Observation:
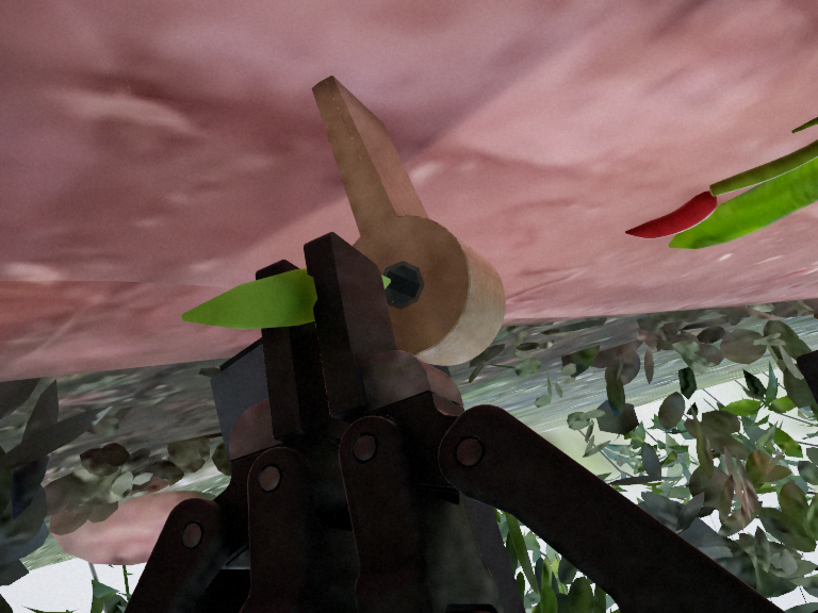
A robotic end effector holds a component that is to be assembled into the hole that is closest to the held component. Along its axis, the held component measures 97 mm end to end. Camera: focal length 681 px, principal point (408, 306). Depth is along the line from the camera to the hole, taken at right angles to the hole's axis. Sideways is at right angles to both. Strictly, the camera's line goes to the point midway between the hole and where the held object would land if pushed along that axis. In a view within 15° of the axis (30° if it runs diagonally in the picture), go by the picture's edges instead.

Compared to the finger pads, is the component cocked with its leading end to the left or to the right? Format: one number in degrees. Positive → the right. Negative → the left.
-1
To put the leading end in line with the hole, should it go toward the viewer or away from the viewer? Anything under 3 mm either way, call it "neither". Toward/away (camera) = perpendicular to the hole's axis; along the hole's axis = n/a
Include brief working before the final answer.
Leading end at (389, 280), hole at (400, 285)
Gap along the axis ≈ 11.9 mm
Pushed straight in, it lands at (405, 287)
Its miss has a component of 5.4 px toward the viewer
Scale that way ≈ 3.04 px/mm
Offset = 5.4 / 3.04 = 1.8 mm
So: neither
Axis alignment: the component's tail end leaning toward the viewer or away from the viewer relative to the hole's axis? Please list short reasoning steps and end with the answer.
Leading end at (389, 280)
50 mm back along its center line: (315, 294)
If it were straight, that would be at (295, 240)
The difference has a component of 35.6 px toward the viewer
At about 3.98 px/mm, that's 35.6 / 3.98 = 8.9 mm
Its tail end leans asin(8.9 / 50) = 10° that way, so its leading end points away from the viewer
So: toward
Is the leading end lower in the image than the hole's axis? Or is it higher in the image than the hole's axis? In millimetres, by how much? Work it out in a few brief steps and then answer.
Leading end at (389, 280), hole at (400, 285)
Gap along the axis ≈ 11.9 mm
Pushed straight in, it lands at (405, 287)
Its miss has a component of 0.5 px toward the bottom of the picture
Scale that way ≈ 3.34 px/mm
Offset = 0.5 / 3.34 = 0.1 mm
So: lower, 0.1 mm
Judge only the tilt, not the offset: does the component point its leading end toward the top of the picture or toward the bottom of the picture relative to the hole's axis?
up
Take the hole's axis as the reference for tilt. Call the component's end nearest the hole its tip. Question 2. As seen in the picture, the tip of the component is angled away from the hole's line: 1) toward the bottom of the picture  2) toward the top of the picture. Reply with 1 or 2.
2
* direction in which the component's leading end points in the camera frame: [0.29, -0.10, 0.95]
